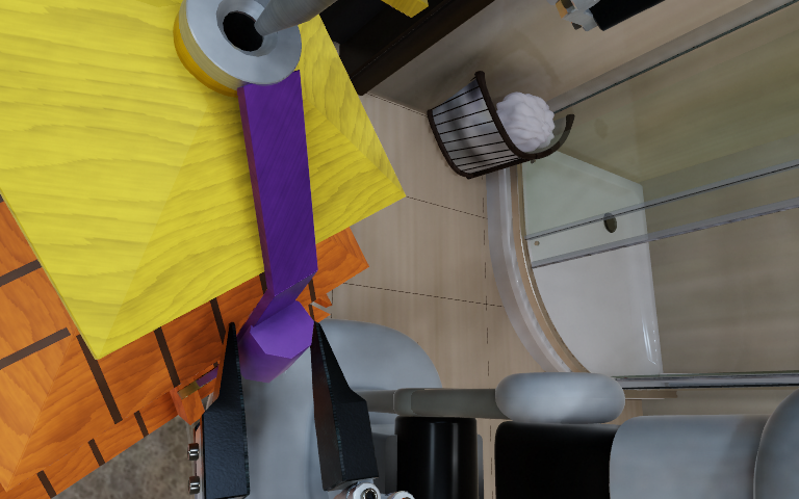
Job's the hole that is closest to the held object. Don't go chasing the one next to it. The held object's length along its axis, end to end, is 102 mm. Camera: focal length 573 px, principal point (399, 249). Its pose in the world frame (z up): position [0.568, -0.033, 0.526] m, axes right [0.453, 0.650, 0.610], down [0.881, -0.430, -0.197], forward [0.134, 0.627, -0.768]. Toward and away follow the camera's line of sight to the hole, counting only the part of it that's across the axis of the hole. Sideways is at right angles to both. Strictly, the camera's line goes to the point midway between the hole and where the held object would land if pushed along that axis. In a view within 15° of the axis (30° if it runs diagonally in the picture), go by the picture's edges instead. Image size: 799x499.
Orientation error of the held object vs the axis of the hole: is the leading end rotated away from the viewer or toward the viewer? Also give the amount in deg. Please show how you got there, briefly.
Leading end at (259, 29)
10 mm back along its center line: (290, 6)
If it were straight, that would be at (278, 8)
The difference has a component of 12.0 px away from the viewer
At about 3.2 px/mm, that's 12.0 / 3.2 = 3.8 mm
Its top leans asin(3.8 / 10) = 22° that way, so its leading end points toward the viewer
So: toward, 22 degrees
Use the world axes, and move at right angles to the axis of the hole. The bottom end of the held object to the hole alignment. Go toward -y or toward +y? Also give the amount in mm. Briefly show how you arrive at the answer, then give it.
Move to the right ≈ -2.5 mm, along [0.89, 0.46, 0.00]
Move away from the viewer ≈ 1.4 mm, along [-0.46, 0.89, 0.00]
y: -2.5 × 0.46 + 1.4 × 0.89 = 0.1 mm
So: +y, 0.1 mm
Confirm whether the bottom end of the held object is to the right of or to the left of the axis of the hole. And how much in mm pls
right, 2.5 mm
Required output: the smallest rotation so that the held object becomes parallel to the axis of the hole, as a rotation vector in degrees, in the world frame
[24, 1, 0]
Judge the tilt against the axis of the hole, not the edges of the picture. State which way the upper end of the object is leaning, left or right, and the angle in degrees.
Right, 10 degrees
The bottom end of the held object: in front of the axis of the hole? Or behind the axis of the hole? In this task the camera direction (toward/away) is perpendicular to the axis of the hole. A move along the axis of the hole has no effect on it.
in front
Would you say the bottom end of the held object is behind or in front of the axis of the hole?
in front
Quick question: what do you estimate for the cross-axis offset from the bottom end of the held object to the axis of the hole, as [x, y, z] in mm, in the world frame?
[-2.9, 0.1, 0.0]
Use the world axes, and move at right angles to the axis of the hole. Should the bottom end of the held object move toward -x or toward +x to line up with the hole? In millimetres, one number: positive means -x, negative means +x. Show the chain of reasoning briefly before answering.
Move to the right ≈ -2.5 mm, along [0.89, 0.46, 0.00]
Move away from the viewer ≈ 1.4 mm, along [-0.46, 0.89, 0.00]
x: -2.5 × 0.89 + 1.4 × -0.46 = -2.9 mm
So: +2.9
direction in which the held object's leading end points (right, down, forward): [-0.82, 0.37, 0.44]
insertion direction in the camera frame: [-0.61, 0.20, 0.77]
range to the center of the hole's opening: 15.6 cm
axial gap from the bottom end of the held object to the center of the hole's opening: 3.8 mm
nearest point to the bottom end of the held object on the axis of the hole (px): (254, 18)
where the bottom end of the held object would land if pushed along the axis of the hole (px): (253, 37)
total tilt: 24 degrees
